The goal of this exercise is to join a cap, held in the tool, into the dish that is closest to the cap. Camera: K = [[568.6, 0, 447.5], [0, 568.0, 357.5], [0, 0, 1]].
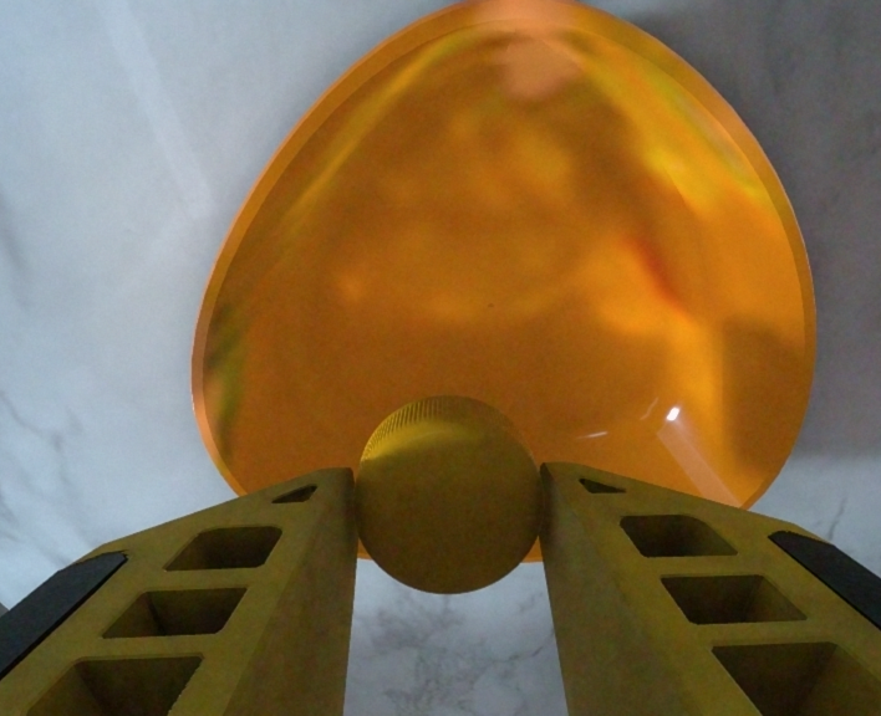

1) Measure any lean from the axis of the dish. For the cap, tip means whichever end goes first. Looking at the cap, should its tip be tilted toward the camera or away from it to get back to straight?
toward
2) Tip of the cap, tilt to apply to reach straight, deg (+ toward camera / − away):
23.3°
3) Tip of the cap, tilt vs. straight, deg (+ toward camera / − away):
-23.3°
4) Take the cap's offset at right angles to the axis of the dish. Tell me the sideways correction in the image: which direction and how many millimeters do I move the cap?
Right, 13.0 mm
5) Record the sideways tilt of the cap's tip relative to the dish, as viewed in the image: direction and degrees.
Left, 2.7°
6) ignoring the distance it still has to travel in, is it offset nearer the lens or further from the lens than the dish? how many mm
further from the lens, 10.9 mm
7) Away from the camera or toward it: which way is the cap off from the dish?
away
